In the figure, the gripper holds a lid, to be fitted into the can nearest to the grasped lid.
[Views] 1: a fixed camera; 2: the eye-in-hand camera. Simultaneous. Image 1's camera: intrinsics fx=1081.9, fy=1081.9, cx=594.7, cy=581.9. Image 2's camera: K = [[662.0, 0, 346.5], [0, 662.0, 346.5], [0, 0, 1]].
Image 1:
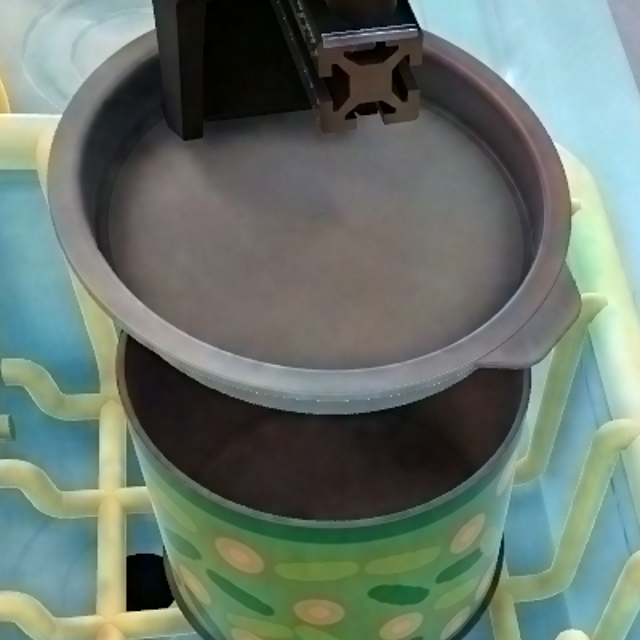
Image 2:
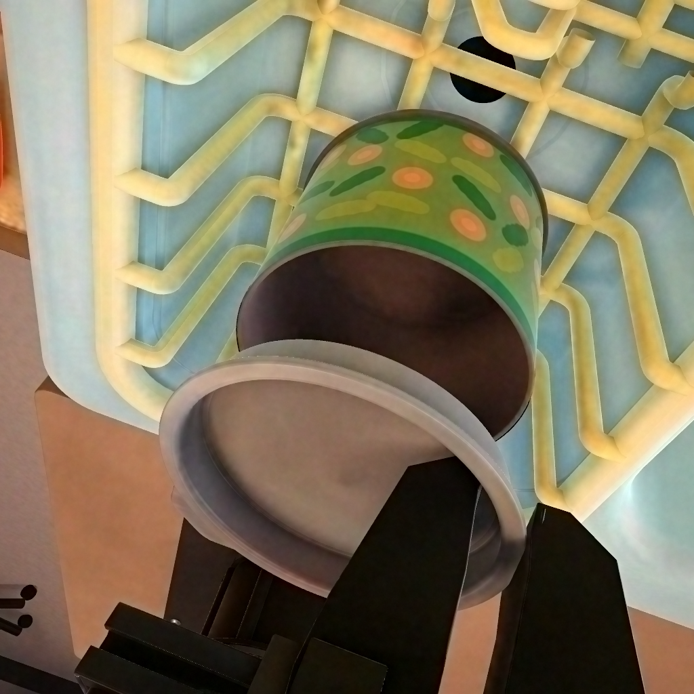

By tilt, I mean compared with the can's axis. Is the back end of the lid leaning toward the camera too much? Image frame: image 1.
Yes
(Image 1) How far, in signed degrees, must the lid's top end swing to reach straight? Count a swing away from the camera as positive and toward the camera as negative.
+5°
